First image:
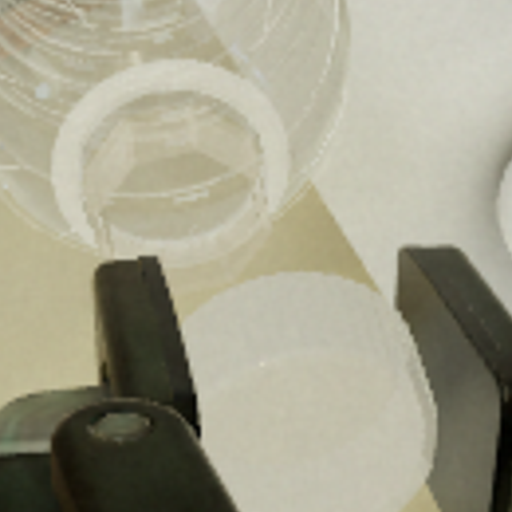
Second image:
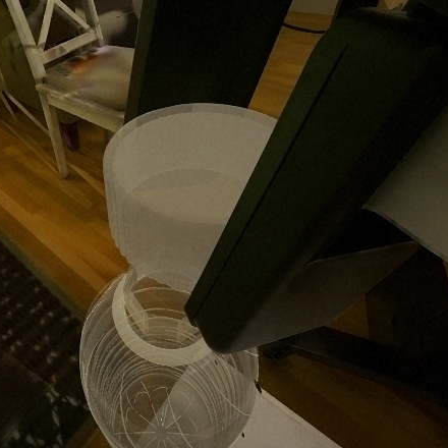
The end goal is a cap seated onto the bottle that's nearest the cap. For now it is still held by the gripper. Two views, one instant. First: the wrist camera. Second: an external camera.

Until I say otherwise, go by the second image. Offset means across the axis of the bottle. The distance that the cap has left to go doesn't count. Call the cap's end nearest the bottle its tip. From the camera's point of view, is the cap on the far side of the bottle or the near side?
The near side
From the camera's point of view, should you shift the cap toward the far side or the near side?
The far side
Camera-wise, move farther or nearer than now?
Farther
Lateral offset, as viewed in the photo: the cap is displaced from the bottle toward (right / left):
Right
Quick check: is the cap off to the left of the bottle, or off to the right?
It's off to the right.
